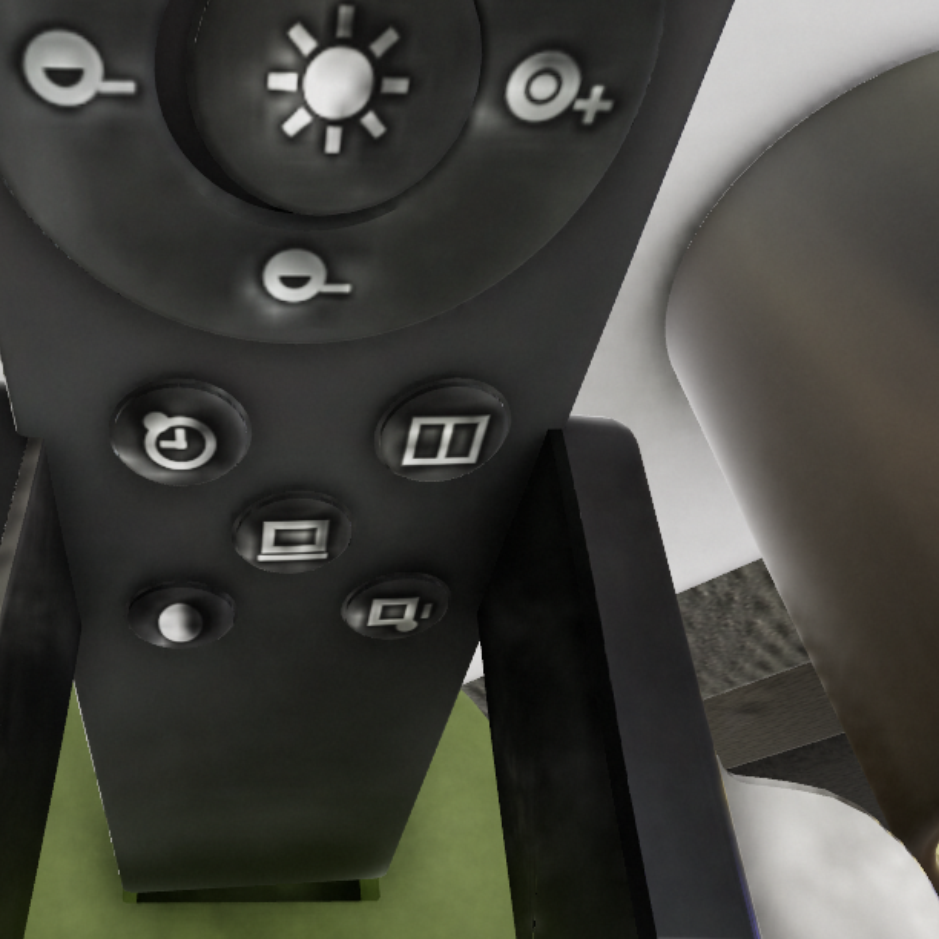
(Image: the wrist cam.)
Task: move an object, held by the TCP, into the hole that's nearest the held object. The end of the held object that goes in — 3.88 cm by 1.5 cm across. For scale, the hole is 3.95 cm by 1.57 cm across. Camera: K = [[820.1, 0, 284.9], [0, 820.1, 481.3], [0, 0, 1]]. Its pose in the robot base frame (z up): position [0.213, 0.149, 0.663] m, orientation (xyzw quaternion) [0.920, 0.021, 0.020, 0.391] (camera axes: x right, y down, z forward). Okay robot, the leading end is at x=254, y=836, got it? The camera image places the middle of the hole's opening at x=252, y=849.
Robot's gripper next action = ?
Turn the object 3 degrees clockwise, as seen from its back end. Then guide it straight in.

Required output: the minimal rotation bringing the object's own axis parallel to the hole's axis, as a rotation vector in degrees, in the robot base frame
[1, 0, 0]

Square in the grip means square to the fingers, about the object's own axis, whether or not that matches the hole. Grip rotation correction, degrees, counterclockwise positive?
-5°

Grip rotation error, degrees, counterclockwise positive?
+5°

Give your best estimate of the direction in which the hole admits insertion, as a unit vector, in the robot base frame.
[0.00, -1.00, 0.00]

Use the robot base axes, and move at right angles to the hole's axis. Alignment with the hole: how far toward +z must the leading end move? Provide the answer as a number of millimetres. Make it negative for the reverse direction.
-0.5
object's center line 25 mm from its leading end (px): x=260, y=759
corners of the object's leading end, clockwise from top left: x=128, y=795, x=371, y=783, x=386, y=879, x=123, y=895
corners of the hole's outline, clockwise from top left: x=132, y=800, x=371, y=800, x=380, y=901, x=121, y=903
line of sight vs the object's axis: 22 degrees
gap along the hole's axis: 6.7 mm
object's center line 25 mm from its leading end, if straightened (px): x=259, y=763
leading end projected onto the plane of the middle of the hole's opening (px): x=253, y=852
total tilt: 1 degree
